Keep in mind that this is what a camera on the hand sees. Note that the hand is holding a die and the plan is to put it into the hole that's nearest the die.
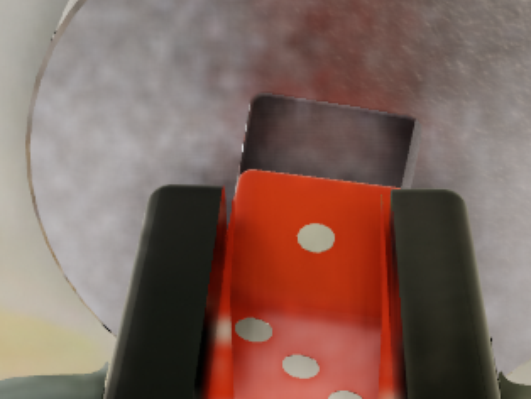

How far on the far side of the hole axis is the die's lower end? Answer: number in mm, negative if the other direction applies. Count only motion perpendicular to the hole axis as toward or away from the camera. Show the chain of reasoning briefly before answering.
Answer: Leading end at (322,229), hole at (324,179)
Gap along the axis ≈ 8.9 mm
Pushed straight in, it lands at (327,180)
Its miss has a component of 1.2 px farther from the camera
Scale that way ≈ 9.07 px/mm
Offset = 1.2 / 9.07 = 0.1 mm
Final answer: +0.1
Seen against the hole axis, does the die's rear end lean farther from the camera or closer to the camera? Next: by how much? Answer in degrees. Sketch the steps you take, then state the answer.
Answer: If it were straight, the die would be seen about 32° from end-on
It's seen about 49° from end-on
Its rear end leans 49 - 32 = 17° farther from the camera, so its leading end points closer to the camera
Final answer: 17° farther
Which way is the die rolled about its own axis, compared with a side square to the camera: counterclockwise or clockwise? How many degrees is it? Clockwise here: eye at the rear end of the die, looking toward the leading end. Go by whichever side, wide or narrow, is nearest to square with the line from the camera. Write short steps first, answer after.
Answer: Across its leading end, its midline runs from (239,218) to (407,240)
Square to the camera, that would run from (239,215) to (406,243)
So it's rolled about 3° counterclockwise
Final answer: 3° counterclockwise
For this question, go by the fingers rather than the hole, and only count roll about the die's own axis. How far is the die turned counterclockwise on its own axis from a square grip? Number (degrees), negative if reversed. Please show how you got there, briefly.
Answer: Across its leading end, its midline runs from (239,218) to (407,240)
Square in the fingers, that would run from (239,221) to (407,238)
So it's rolled about 2° clockwise
Final answer: -2
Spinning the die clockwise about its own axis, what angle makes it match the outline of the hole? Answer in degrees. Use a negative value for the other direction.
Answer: +5
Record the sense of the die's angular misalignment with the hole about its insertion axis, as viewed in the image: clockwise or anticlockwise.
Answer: anticlockwise
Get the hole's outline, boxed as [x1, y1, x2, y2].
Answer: [227, 89, 425, 264]
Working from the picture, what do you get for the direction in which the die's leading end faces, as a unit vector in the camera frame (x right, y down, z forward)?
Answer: [0.17, -0.69, 0.71]
